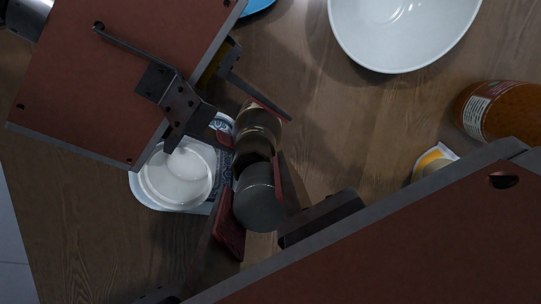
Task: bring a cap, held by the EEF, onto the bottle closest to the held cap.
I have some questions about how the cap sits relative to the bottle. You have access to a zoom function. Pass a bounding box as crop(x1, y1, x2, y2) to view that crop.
crop(200, 110, 330, 240)
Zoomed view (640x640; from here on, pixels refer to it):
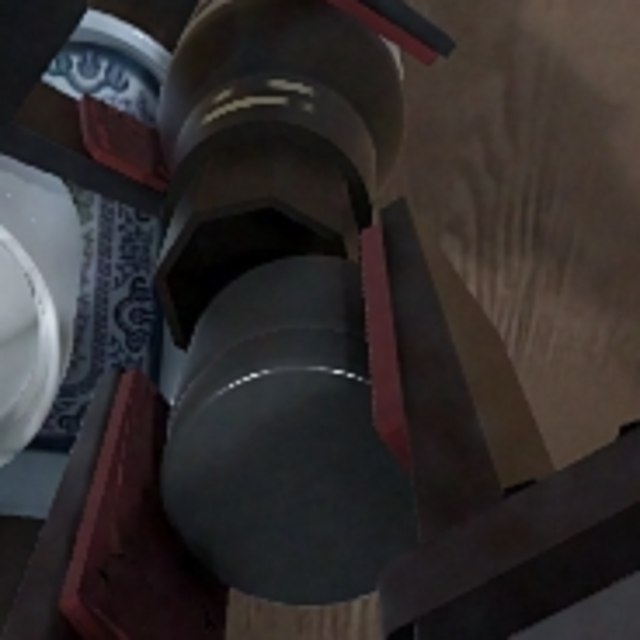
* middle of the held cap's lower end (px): (315,373)
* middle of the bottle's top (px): (257,292)
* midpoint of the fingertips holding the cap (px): (299,363)
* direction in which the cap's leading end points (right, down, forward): [0.01, -0.33, 0.94]
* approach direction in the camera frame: [0.00, -0.36, 0.93]
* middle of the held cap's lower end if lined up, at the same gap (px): (254,312)
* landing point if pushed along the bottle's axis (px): (316,351)
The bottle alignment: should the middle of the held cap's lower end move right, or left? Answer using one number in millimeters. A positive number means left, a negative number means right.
8
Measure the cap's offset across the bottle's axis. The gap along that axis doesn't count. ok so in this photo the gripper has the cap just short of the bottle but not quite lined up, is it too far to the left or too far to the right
too far to the right
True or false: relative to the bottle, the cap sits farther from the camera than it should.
True
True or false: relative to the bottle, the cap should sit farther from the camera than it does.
False
